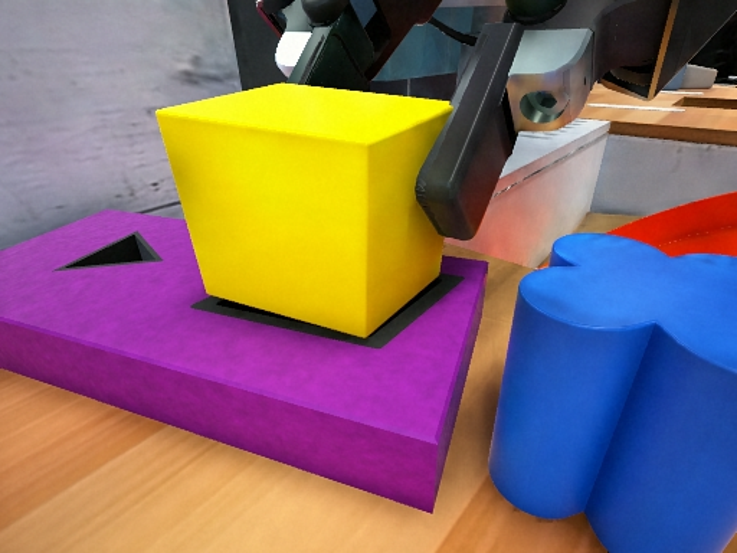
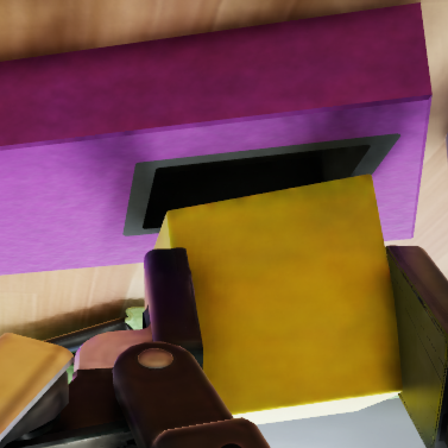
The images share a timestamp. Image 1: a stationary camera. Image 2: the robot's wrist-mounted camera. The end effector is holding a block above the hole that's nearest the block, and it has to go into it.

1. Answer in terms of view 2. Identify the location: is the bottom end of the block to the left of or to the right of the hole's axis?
Right
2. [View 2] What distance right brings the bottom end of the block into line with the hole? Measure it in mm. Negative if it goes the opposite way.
-1
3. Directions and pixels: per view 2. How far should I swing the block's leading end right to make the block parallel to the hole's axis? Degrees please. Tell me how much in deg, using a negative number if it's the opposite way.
5
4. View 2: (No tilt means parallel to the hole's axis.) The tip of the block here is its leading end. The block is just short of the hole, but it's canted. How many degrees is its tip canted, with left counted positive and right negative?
+5°
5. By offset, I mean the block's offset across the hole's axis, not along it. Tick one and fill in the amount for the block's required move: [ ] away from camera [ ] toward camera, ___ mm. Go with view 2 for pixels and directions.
Toward camera, 4 mm
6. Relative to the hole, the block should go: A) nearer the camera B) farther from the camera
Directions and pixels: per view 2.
A
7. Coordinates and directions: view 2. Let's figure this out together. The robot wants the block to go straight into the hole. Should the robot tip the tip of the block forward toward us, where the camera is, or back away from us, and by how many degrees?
Back away from us, 5 degrees.
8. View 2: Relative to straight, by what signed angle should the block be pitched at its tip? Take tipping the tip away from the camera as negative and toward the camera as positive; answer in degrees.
-5°
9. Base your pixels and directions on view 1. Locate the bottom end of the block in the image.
(327, 284)
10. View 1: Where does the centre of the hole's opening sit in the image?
(332, 291)
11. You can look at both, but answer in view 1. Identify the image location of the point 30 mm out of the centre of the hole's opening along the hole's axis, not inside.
(323, 171)
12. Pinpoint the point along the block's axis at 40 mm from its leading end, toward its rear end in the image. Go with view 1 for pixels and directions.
(318, 108)
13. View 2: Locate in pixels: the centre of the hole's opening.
(245, 191)
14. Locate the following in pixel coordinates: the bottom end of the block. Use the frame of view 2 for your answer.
(251, 217)
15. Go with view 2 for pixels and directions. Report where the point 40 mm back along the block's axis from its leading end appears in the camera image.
(280, 412)
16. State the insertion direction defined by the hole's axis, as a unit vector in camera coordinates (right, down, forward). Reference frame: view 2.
[-0.01, -0.94, 0.33]
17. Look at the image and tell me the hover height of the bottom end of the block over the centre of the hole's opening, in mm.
4 mm
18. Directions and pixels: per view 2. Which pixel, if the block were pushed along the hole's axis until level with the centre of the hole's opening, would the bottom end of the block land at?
(250, 198)
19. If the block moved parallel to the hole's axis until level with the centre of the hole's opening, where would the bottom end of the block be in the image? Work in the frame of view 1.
(328, 299)
